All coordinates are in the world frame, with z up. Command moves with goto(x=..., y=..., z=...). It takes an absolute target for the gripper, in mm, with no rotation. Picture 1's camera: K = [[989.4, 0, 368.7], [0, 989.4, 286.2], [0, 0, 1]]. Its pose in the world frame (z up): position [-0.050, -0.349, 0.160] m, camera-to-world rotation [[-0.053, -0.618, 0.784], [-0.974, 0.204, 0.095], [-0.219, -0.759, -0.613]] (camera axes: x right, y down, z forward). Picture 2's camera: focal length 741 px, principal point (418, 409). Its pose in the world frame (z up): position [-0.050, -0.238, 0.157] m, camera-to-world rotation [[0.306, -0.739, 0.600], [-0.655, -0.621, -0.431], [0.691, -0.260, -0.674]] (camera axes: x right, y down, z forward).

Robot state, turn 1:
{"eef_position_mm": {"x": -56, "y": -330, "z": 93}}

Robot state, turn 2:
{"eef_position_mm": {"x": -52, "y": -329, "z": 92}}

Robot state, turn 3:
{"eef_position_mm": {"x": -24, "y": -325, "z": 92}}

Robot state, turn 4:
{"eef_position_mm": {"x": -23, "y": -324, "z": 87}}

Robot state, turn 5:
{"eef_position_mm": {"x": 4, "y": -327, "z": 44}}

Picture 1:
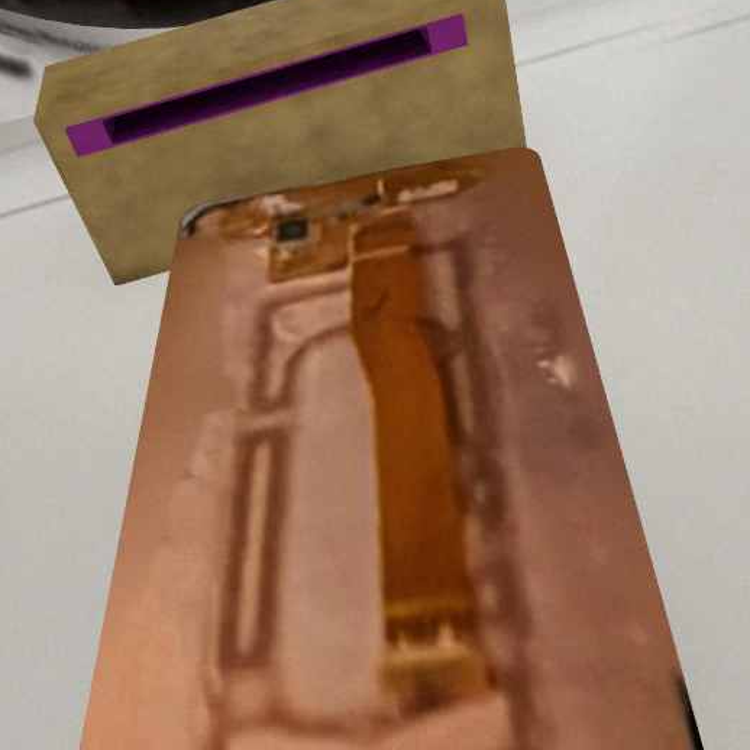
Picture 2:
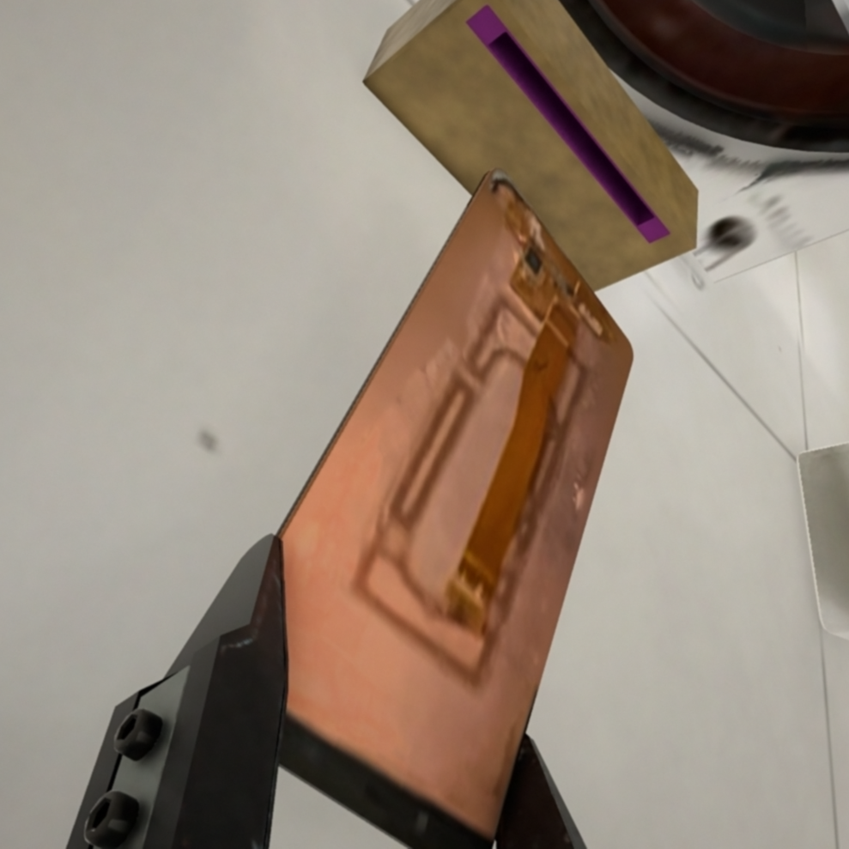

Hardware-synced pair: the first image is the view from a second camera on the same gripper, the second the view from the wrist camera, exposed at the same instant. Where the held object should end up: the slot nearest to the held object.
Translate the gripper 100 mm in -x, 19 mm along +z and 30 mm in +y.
goto(x=-96, y=-297, z=63)
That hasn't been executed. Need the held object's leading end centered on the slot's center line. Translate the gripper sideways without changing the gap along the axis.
goto(x=2, y=-314, z=51)
